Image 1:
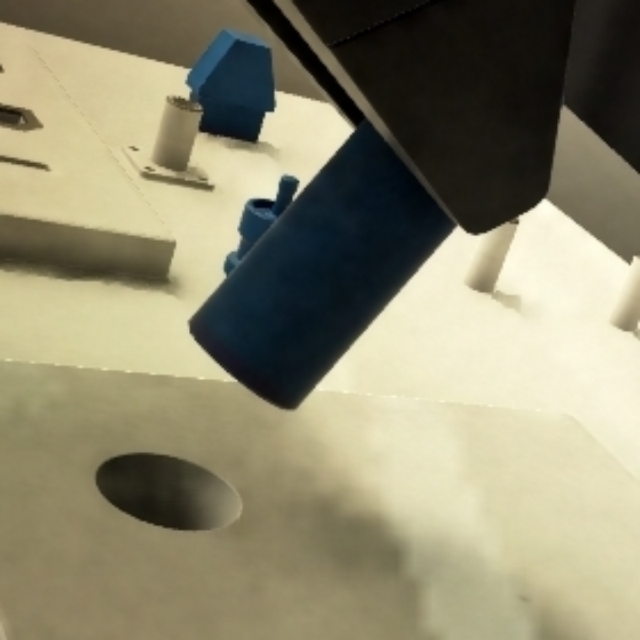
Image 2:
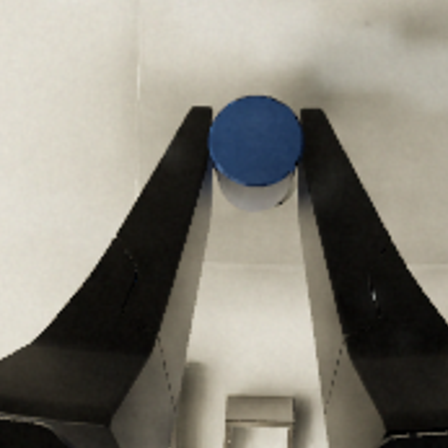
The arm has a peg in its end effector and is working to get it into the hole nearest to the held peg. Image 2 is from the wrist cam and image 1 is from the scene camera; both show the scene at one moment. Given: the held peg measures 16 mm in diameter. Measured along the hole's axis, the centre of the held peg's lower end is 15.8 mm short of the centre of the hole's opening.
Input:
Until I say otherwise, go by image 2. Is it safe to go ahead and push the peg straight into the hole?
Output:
Not yet. Tilt the peg's tail end 26° further from the camera, pivoting on its leading end. Move the peg 2.2 mm to the right and 5.2 mm further from the camera. Then slide it straight in.
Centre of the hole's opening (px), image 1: [170, 490]
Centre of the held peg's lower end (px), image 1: [240, 368]
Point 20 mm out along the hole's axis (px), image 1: [215, 341]
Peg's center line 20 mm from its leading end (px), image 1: [352, 241]
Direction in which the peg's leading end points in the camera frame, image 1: [-0.67, 0.74, 0.04]
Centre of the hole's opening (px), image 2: [263, 176]
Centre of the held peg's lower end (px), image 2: [254, 176]
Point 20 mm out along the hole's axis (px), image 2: [264, 204]
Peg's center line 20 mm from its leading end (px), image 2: [255, 164]
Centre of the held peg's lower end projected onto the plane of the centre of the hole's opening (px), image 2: [254, 156]
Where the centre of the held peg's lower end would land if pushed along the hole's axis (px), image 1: [205, 481]
